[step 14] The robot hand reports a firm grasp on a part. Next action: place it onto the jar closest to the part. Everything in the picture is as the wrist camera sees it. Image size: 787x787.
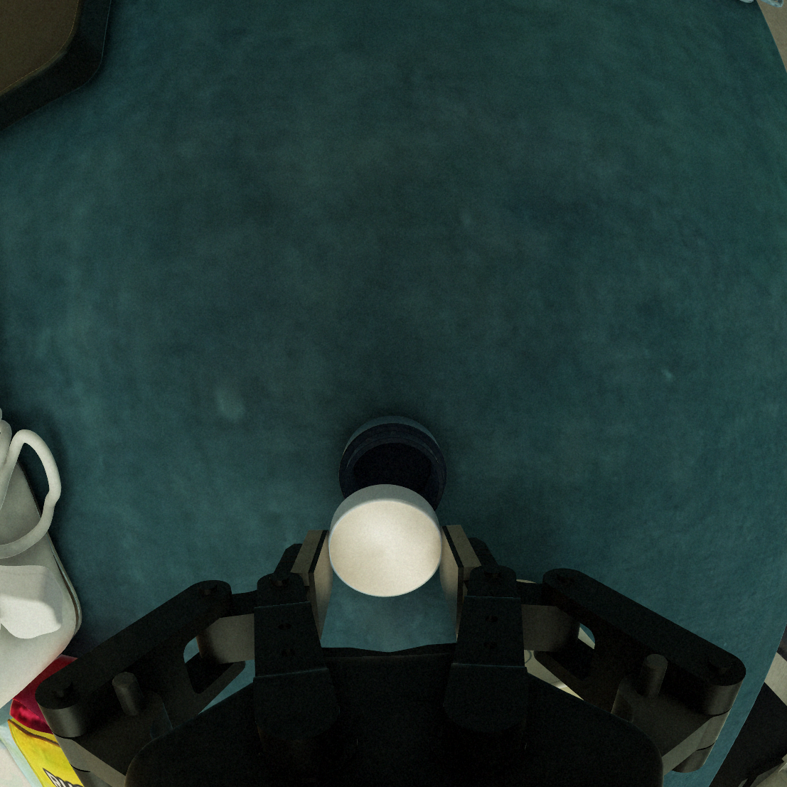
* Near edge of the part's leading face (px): x=383, y=484
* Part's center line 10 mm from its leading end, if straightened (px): x=385, y=546

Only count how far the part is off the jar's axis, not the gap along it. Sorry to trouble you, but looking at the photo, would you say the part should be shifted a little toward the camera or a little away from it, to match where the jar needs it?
toward

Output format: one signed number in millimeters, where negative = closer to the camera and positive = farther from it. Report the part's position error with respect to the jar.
17.5
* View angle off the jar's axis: 19°
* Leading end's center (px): x=384, y=534
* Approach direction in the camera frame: [-0.01, -0.24, 0.97]
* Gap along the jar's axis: 2.5 mm
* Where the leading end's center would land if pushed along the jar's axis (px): x=384, y=531
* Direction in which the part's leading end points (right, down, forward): [-0.02, -0.32, 0.95]
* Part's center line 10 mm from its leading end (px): x=385, y=548
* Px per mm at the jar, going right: 2.8
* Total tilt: 5°
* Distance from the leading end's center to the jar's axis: 17.8 mm
